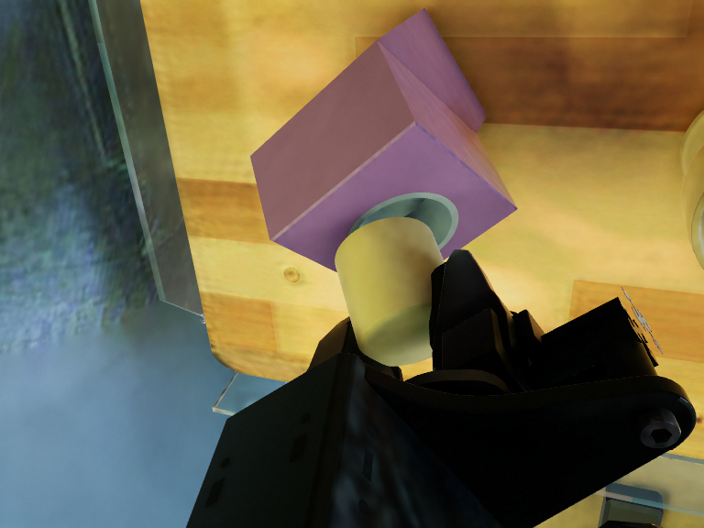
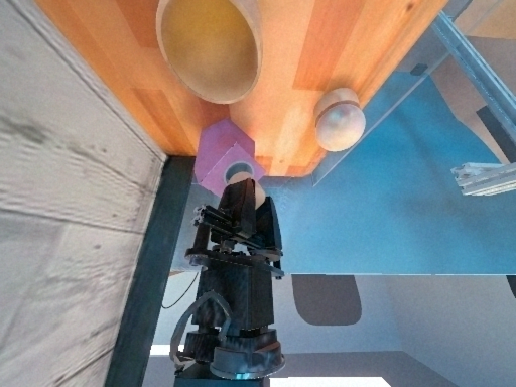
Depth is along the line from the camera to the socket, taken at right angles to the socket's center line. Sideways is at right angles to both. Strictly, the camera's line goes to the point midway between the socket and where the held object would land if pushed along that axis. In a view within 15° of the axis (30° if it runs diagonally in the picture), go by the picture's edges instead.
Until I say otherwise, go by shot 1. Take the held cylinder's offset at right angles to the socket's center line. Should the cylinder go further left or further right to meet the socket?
right
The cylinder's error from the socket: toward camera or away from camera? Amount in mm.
Toward camera, 2.0 mm.
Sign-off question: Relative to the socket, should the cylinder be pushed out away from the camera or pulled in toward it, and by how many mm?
Out away from the camera, 2.0 mm
